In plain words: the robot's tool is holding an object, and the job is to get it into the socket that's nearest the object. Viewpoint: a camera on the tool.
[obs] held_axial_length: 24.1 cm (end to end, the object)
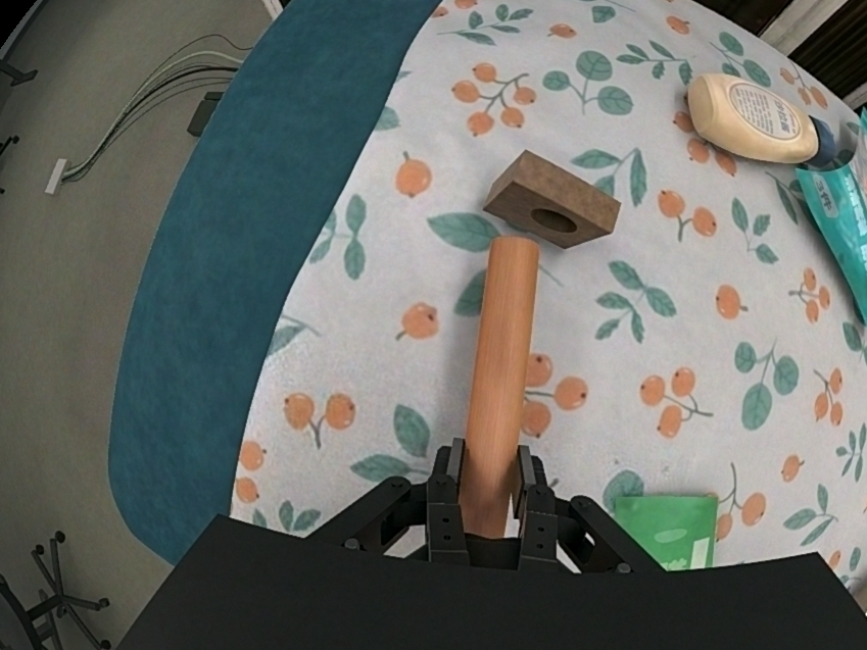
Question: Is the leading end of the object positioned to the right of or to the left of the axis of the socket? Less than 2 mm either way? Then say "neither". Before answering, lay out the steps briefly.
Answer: Leading end at [515, 243], socket at [553, 221]
Gap along the axis ≈ 20.8 mm
Pushed straight in, it lands at [527, 210]
Its miss has a component of 27.9 px left
Scale that way ≈ 1.83 px/mm
Offset = 27.9 / 1.83 = 15.2 mm
Answer: Left

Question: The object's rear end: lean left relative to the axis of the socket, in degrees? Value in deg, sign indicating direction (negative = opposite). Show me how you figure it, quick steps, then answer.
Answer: Leading end at [515, 243]
50 mm back along its center line: [504, 335]
If it were straight, that would be at [483, 330]
The difference has a component of 21.7 px right
At about 1.94 px/mm, that's 21.7 / 1.94 = 11.2 mm
Its rear end leans asin(11.2 / 50) = 13° that way, so its leading end points left
Answer: -13

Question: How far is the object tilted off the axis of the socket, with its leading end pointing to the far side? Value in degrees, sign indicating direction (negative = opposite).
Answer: 2
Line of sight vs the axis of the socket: 67°
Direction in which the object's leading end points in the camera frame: [0.12, -0.99, 0.02]
